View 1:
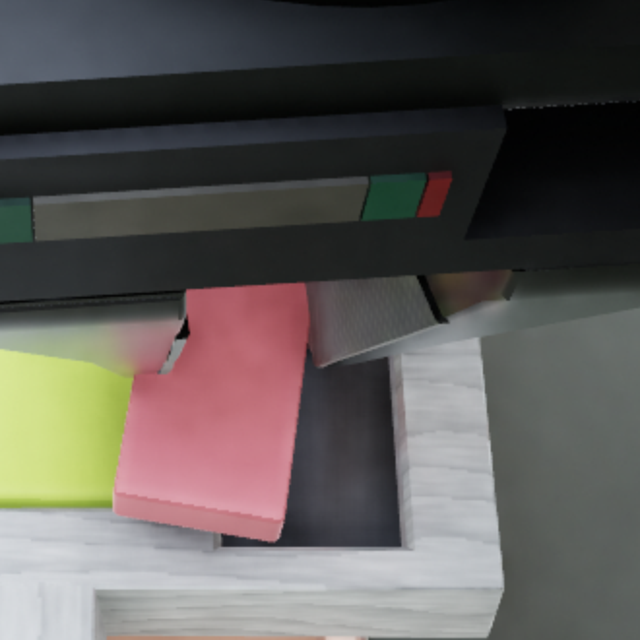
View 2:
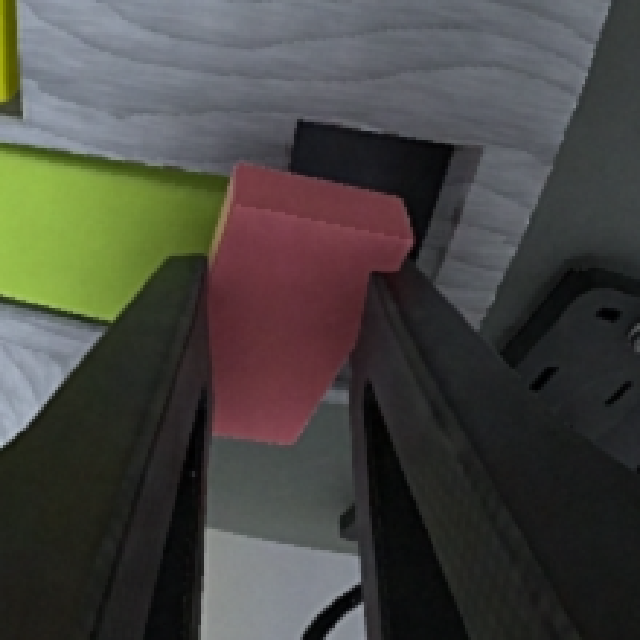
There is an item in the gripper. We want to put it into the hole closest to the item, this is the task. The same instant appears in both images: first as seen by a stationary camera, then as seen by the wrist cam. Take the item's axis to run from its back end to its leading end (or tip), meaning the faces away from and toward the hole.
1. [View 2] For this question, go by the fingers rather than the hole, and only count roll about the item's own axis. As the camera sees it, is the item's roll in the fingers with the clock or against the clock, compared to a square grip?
with the clock
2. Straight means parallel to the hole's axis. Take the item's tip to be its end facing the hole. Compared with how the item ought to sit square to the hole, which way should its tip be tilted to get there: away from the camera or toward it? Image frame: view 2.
Away from the camera
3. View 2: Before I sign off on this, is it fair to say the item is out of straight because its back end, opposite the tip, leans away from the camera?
Yes
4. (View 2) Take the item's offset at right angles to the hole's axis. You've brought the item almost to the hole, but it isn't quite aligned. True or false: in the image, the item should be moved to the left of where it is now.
False
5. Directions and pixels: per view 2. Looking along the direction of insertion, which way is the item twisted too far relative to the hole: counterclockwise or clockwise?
clockwise
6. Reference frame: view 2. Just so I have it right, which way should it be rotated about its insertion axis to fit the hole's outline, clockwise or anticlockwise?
Anticlockwise
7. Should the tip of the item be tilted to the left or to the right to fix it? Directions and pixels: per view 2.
The tip should be tilted to the right.
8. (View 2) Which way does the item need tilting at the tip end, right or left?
Right
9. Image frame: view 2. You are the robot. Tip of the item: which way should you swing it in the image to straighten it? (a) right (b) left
a
